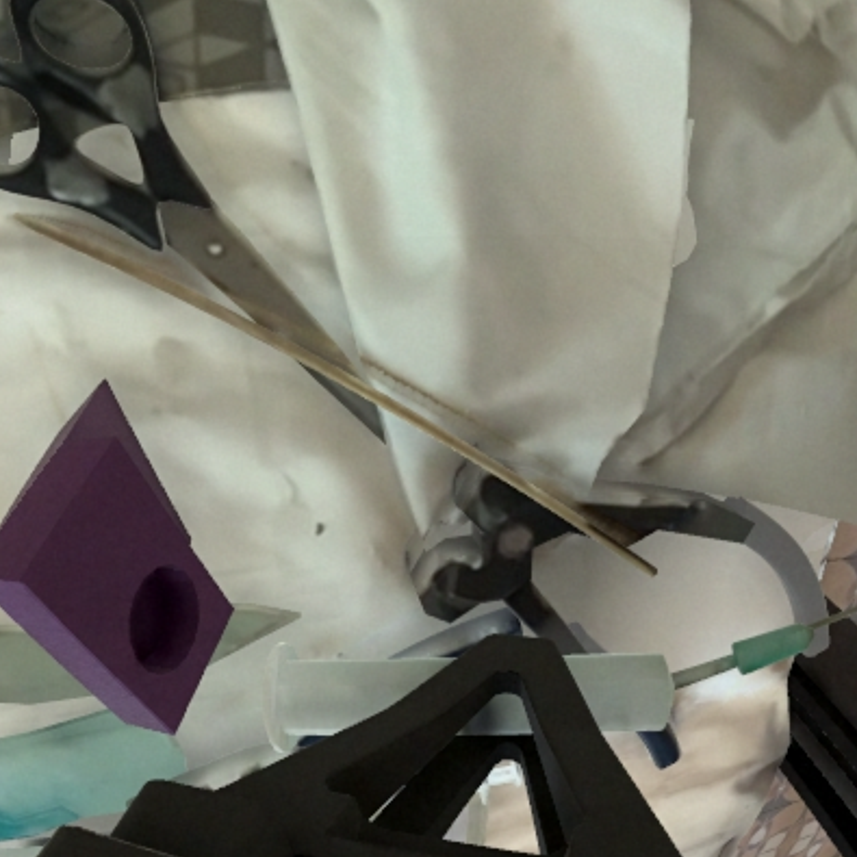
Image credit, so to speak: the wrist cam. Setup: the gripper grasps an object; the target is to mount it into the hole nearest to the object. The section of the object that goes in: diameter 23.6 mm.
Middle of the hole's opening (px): x=166, y=619
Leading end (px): x=280, y=697
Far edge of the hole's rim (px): x=198, y=627
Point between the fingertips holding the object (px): x=522, y=670
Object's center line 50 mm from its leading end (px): x=514, y=694
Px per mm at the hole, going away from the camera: 2.8
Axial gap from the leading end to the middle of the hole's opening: 28.2 mm
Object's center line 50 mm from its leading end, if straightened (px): x=507, y=736
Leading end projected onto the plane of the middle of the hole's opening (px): x=179, y=678
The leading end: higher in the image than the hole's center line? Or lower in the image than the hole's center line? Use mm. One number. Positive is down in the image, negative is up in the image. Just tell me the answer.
12.9
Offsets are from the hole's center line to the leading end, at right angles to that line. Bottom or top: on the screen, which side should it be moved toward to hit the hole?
top
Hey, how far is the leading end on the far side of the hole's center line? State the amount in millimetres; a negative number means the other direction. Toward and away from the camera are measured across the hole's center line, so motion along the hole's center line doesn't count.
8.5
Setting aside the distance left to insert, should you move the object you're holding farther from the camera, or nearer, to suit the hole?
Nearer
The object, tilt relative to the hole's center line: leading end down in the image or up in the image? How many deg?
Down, 9°
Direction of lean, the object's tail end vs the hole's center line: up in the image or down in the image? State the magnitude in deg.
Up, 9°
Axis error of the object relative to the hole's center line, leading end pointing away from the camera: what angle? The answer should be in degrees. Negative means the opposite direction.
-11
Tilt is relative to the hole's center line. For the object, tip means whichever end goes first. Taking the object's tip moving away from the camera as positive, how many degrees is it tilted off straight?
-11°
